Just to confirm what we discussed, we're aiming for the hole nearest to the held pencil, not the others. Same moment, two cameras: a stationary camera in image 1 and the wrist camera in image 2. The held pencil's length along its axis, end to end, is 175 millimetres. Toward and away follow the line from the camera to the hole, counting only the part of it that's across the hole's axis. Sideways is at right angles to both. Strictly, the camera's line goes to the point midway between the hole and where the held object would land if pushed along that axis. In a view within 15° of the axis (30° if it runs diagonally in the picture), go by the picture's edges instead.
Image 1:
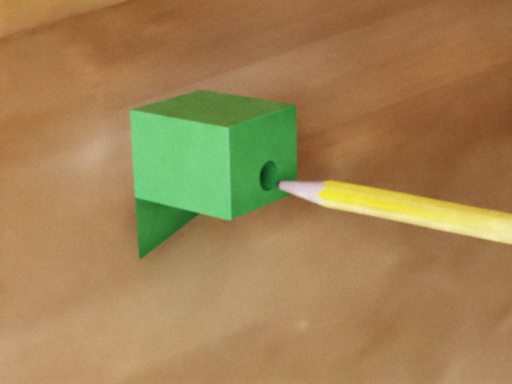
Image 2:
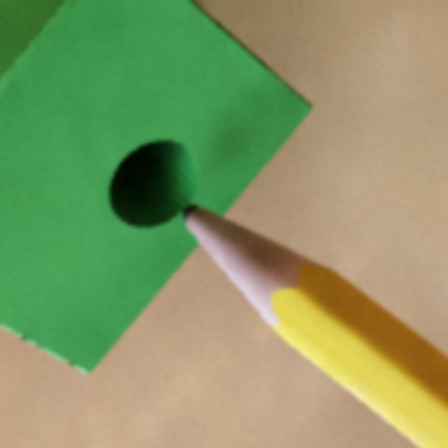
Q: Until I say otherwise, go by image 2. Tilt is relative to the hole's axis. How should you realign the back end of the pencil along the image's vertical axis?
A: Tilt it down

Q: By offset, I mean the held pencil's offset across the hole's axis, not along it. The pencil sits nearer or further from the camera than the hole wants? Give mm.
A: Further, 2.0 mm.

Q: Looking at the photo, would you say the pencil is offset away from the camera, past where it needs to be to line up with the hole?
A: Yes
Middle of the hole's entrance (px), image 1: (268, 175)
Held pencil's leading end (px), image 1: (276, 184)
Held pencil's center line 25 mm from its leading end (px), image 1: (354, 199)
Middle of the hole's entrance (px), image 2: (154, 184)
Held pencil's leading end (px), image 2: (187, 210)
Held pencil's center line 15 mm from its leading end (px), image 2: (297, 297)
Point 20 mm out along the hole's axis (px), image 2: (289, 312)
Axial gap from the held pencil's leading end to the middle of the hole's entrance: 2.7 mm
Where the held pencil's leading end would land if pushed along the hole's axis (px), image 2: (170, 194)
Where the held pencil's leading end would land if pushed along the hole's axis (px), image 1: (269, 182)
